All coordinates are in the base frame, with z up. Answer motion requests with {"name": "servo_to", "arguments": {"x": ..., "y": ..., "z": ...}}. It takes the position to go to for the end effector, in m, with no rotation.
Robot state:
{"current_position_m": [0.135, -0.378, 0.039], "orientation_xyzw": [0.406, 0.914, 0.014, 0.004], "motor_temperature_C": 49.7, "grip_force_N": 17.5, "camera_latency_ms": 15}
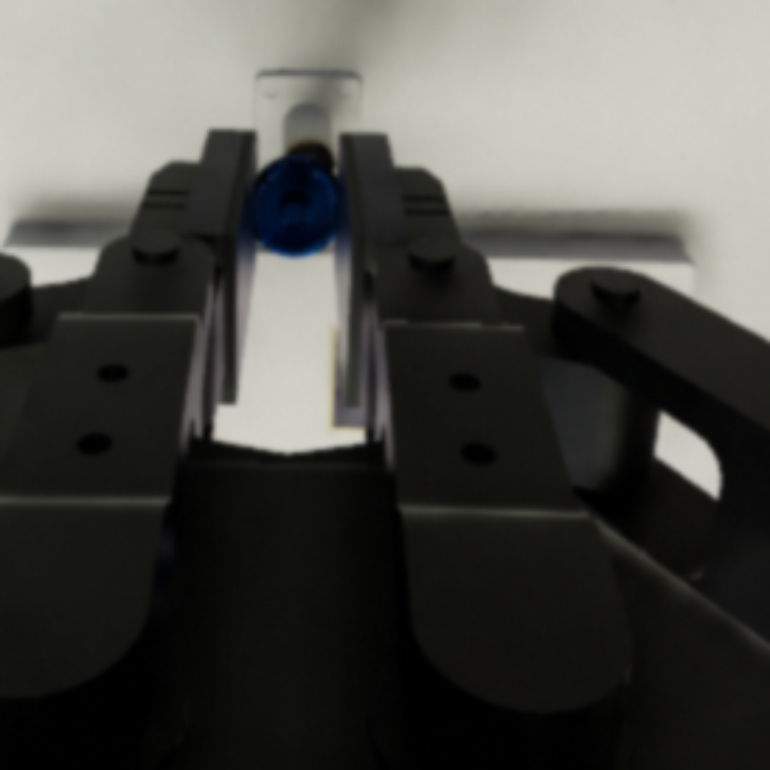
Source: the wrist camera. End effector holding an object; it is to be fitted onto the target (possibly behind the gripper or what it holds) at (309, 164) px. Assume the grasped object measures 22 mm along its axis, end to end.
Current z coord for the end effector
0.039 m
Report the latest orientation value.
[0.406, 0.914, 0.014, 0.004]
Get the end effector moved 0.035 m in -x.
{"name": "servo_to", "arguments": {"x": 0.100, "y": -0.378, "z": 0.039}}
